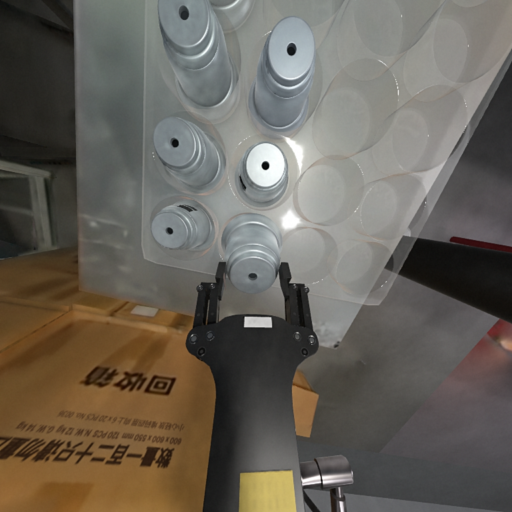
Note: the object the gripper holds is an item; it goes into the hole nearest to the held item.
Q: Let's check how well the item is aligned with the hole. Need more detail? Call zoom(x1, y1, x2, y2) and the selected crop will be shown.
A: zoom(200, 170, 330, 300)
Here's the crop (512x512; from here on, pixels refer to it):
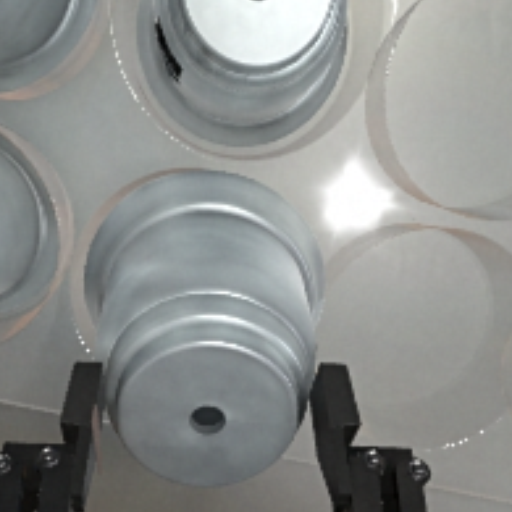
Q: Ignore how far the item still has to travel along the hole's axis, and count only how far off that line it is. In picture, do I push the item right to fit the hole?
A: No
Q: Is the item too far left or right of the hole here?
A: right
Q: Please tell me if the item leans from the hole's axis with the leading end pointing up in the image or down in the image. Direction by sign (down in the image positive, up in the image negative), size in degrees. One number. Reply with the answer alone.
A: -13.1
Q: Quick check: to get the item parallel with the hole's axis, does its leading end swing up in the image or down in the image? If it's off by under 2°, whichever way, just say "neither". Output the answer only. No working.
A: down
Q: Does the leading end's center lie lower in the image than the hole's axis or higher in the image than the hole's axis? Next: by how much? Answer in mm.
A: higher, 5.3 mm
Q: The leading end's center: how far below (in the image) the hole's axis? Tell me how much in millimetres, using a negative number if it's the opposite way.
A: -5.3
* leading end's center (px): (205, 289)
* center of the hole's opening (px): (189, 292)
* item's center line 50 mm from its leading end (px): (206, 357)
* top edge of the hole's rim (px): (188, 166)
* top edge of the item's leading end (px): (204, 169)
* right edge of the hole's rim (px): (310, 292)
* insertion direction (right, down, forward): [-0.02, -0.29, 0.96]
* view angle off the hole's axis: 12.3°
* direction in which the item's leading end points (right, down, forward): [-0.03, -0.50, 0.87]
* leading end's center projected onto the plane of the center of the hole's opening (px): (205, 280)
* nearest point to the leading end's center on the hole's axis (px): (188, 303)
